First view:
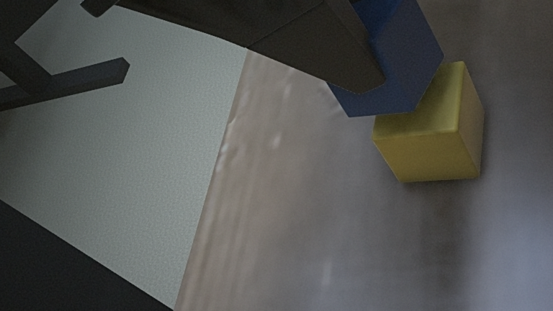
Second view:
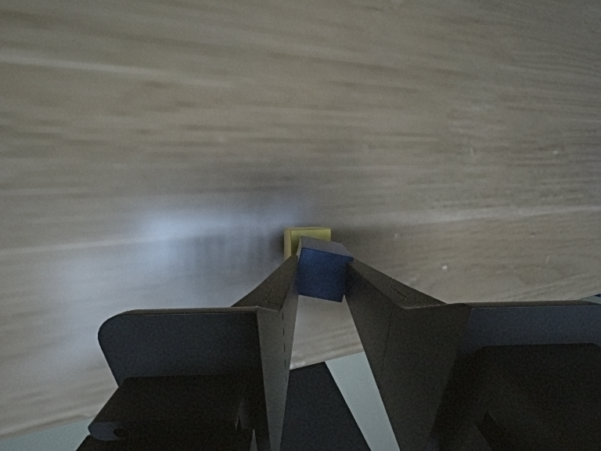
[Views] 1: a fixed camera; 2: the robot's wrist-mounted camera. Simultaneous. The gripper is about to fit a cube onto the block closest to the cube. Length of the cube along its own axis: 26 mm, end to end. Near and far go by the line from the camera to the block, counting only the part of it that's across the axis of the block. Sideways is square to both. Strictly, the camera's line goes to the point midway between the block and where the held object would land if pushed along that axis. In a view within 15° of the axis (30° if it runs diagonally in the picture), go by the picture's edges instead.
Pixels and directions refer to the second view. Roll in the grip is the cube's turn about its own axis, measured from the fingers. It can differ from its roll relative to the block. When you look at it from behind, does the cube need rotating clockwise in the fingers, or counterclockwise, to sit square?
counterclockwise
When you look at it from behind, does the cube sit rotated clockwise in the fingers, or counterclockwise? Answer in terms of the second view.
clockwise
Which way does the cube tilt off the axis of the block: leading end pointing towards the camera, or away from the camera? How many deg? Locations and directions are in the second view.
away, 7 degrees
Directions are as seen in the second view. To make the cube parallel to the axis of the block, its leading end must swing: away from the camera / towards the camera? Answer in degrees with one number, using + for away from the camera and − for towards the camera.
-7
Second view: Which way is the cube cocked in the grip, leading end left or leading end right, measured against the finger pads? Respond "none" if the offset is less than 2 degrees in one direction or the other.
none
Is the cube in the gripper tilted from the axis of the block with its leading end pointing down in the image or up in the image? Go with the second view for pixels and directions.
up
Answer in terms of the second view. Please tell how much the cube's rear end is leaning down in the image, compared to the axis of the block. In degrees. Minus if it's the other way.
14
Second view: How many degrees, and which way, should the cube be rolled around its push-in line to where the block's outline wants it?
12° counterclockwise.
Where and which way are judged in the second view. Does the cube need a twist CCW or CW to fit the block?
It needs a 12° twist CCW.
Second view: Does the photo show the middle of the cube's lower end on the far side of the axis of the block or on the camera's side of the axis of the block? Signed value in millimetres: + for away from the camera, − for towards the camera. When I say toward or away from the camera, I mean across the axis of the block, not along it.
2.8
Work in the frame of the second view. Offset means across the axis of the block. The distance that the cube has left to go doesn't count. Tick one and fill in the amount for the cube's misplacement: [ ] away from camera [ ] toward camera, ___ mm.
Away from camera, 2.8 mm
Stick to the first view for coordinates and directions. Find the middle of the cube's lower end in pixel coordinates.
[396, 87]
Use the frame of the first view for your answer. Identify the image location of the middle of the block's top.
[416, 99]
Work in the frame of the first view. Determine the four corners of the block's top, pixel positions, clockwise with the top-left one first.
[382, 71], [464, 58], [457, 130], [369, 139]
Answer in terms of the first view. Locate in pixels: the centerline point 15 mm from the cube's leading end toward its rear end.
[374, 49]
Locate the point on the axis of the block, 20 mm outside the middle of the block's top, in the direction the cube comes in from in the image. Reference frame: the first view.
[395, 57]
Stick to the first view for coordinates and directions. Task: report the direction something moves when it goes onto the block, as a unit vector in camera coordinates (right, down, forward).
[0.47, 0.55, 0.69]
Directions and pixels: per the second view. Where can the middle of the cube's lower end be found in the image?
[317, 258]
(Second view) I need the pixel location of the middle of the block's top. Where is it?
[311, 249]
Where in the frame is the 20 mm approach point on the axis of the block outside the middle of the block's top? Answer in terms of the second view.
[322, 255]
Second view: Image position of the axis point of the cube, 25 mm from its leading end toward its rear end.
[322, 275]
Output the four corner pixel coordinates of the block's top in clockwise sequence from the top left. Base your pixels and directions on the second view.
[290, 229], [331, 228], [331, 269], [291, 272]
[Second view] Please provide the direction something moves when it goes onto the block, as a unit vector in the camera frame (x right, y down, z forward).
[-0.24, -0.03, 0.97]
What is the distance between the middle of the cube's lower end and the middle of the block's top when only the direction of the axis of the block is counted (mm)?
7.7 mm
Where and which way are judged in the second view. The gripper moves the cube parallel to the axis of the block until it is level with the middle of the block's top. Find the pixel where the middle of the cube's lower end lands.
[313, 255]
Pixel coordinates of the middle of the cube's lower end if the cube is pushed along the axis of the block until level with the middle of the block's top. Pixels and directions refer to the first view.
[404, 103]
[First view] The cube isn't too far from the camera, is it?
Yes, it is.
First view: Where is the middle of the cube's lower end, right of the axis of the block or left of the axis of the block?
left
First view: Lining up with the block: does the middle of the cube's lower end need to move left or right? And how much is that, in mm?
right, 3.8 mm
